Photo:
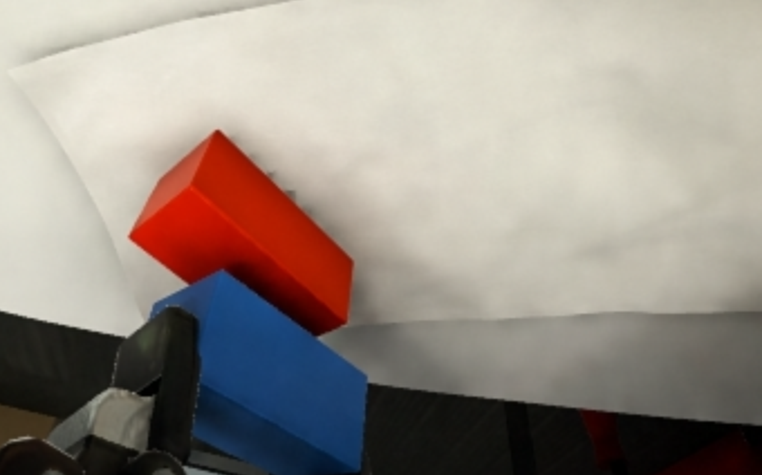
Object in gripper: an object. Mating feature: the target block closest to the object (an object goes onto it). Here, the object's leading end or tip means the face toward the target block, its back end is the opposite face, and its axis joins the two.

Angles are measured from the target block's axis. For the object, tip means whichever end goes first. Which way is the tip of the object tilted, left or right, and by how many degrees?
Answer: Left, 2 degrees

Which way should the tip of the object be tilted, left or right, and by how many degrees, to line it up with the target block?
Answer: Right, 2 degrees

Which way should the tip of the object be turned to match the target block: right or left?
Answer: Right

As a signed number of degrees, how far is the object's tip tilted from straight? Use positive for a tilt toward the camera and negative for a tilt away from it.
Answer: +7°

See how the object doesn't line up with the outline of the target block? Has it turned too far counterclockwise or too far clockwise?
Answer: clockwise

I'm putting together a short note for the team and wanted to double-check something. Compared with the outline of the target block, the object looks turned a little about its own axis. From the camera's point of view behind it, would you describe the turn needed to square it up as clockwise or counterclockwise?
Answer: Counterclockwise

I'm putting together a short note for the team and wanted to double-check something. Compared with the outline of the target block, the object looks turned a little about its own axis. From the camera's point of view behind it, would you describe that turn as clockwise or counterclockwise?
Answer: Clockwise

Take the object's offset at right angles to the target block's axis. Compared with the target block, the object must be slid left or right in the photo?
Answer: Left

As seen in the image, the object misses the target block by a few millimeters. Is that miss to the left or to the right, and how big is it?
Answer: To the right, 11 mm

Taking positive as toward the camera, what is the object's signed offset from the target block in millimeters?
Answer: -11 mm

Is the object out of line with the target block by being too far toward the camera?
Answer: No
